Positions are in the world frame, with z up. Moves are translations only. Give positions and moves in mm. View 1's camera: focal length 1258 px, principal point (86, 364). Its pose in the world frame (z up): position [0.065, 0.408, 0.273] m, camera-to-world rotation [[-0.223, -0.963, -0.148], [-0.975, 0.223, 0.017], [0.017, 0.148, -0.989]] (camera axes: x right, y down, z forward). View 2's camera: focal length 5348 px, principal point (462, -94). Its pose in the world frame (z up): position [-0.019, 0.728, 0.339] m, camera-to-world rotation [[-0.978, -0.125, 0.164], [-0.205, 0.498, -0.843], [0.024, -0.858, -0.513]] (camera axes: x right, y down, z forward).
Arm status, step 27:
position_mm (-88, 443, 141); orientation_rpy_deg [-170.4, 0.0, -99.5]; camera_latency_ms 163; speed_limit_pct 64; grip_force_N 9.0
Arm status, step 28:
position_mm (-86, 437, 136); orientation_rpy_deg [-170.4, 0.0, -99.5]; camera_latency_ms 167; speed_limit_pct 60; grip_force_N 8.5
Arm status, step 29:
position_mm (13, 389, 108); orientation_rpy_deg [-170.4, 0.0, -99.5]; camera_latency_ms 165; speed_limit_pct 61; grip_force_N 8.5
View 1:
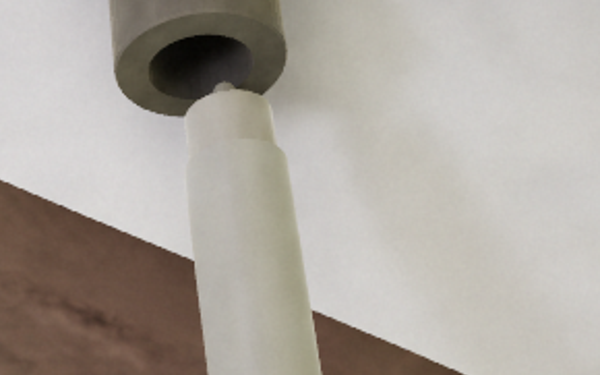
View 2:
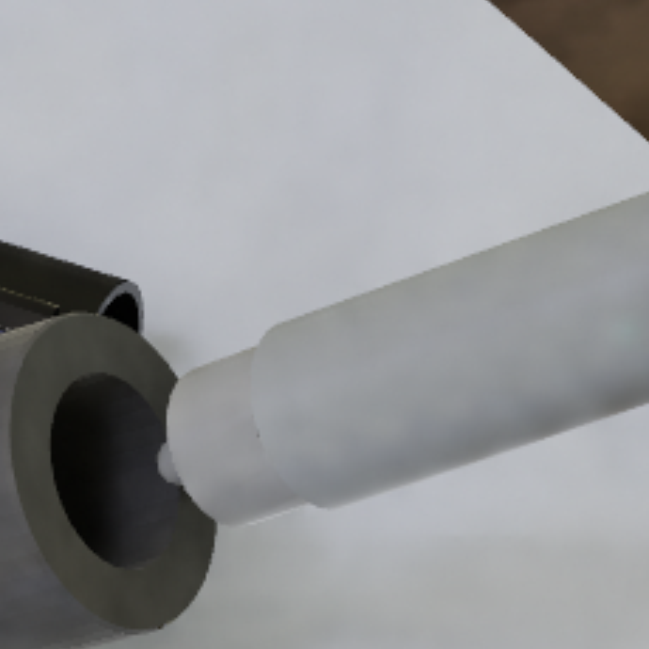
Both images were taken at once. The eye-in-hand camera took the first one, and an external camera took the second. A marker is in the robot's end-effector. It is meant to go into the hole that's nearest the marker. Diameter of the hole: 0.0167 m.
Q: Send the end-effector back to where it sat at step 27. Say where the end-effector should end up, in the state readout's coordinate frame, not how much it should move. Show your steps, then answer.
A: Now at (13, 389, 108)
Move by (-101, 54, 33)
x: 13 - 101 = -88
y: 389 + 54 = 443
z: 108 + 33 = 141
Answer: (-88, 443, 141)

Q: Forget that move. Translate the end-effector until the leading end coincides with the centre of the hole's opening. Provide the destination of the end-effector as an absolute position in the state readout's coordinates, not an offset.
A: (16, 392, 109)

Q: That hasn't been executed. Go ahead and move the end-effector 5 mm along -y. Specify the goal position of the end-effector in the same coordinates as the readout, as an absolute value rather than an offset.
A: (13, 384, 108)
